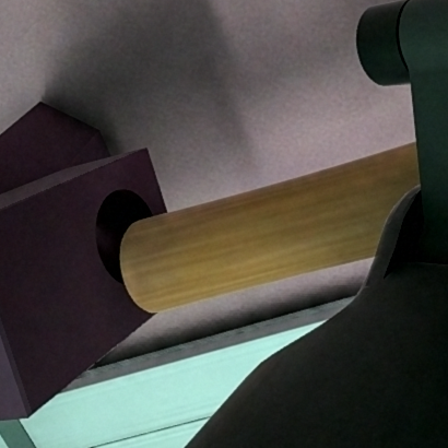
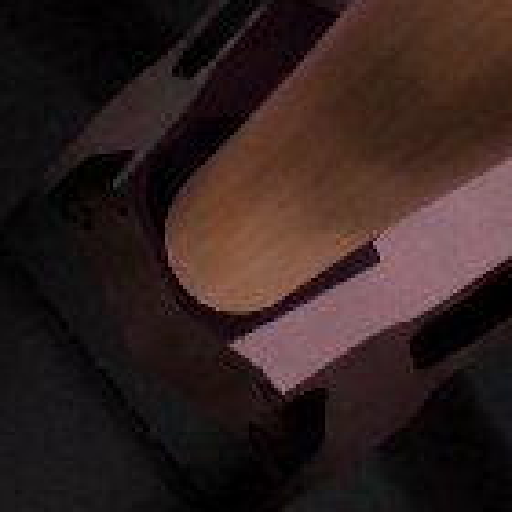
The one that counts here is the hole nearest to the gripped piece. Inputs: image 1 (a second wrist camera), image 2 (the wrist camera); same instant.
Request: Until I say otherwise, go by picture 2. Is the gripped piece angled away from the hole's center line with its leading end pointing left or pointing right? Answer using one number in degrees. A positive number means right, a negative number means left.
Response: -5

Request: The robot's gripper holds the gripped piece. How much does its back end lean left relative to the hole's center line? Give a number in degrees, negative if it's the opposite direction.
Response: -5

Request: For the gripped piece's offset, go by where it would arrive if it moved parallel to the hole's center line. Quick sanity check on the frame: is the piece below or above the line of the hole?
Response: Below

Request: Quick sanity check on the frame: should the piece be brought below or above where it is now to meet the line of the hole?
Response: Above

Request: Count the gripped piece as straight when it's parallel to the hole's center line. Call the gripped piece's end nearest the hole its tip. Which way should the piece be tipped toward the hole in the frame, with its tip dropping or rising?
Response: rising
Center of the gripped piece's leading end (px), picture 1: (144, 267)
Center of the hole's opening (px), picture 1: (128, 236)
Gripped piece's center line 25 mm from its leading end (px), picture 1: (219, 247)
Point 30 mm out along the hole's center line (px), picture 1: (213, 219)
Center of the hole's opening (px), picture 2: (222, 190)
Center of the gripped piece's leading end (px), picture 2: (235, 238)
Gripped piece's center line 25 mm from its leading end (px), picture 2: (278, 202)
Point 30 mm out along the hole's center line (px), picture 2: (256, 156)
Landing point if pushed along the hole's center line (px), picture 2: (230, 241)
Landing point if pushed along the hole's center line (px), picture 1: (132, 269)

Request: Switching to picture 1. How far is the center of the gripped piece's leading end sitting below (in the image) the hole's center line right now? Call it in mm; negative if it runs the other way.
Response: 9.6

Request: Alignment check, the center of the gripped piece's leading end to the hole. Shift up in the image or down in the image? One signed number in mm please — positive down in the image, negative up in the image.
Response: -9.6

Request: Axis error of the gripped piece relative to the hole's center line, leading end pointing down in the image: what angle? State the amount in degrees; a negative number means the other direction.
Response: 4

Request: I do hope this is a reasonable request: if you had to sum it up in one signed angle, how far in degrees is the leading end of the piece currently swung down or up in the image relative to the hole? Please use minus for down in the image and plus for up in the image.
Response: -4°
